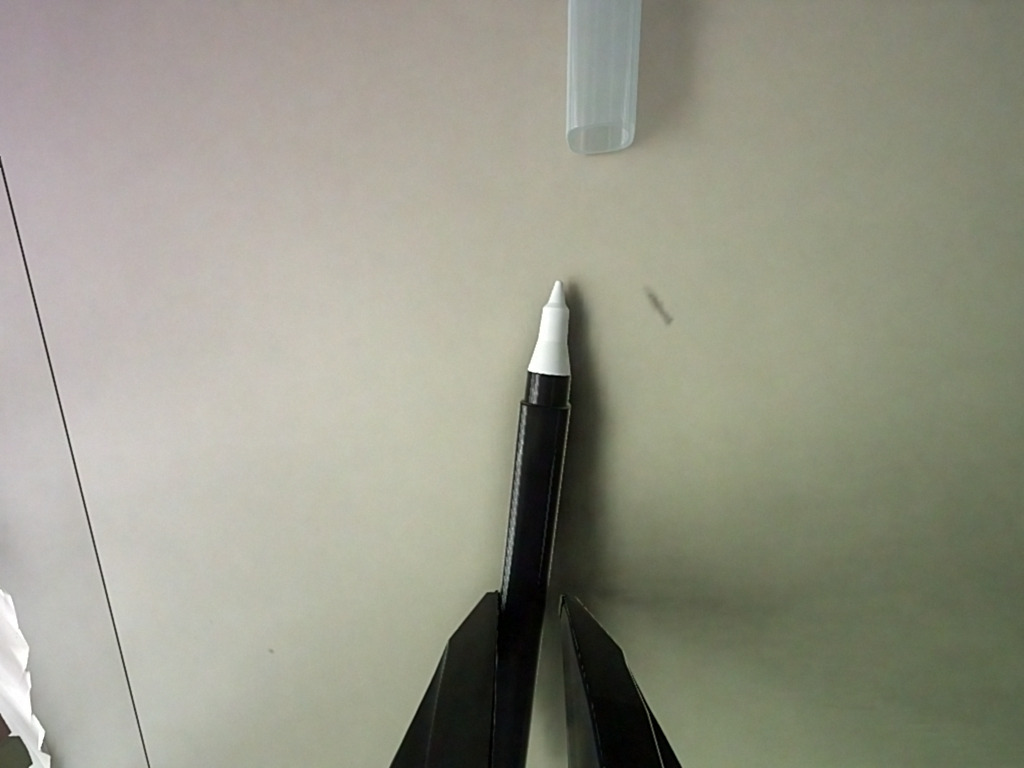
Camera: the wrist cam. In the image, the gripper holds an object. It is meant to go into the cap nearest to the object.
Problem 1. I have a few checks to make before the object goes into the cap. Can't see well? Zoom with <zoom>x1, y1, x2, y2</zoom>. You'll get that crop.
<zoom>390, 100, 790, 500</zoom>
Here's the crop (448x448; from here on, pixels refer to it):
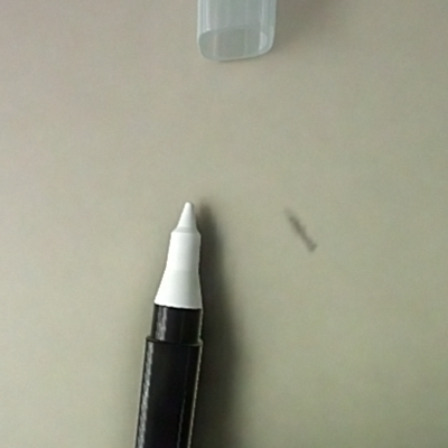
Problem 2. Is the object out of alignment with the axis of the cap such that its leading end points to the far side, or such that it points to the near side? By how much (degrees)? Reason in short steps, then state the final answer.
If it were straight, the object would be seen about 86° from end-on
It's seen about 81° from end-on
Its rear end leans 86 - 81 = 5° to the near side, so its leading end points to the far side
Answer: Far side, 5°
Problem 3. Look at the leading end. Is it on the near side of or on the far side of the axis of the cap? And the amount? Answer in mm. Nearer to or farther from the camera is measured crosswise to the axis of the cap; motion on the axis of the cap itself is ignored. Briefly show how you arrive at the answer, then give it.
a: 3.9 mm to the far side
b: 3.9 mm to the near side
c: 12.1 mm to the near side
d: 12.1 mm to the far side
Leading end at [189, 201], cap at [235, 44]
Gap along the axis ≈ 21.0 mm
Pushed straight in, it lands at [191, 59]
Its miss has a component of 11.4 px to the far side
Scale that way ≈ 2.91 px/mm
Offset = 11.4 / 2.91 = 3.9 mm
Answer: a
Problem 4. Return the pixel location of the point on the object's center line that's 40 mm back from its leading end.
[164, 429]
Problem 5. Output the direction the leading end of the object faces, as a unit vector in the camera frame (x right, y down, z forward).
[0.10, -0.99, -0.14]
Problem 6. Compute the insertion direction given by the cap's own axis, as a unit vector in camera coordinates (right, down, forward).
[-0.02, -0.98, -0.21]
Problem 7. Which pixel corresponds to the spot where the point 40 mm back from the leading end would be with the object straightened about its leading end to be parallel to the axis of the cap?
[187, 423]
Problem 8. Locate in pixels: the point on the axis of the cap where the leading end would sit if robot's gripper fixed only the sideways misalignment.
[230, 197]
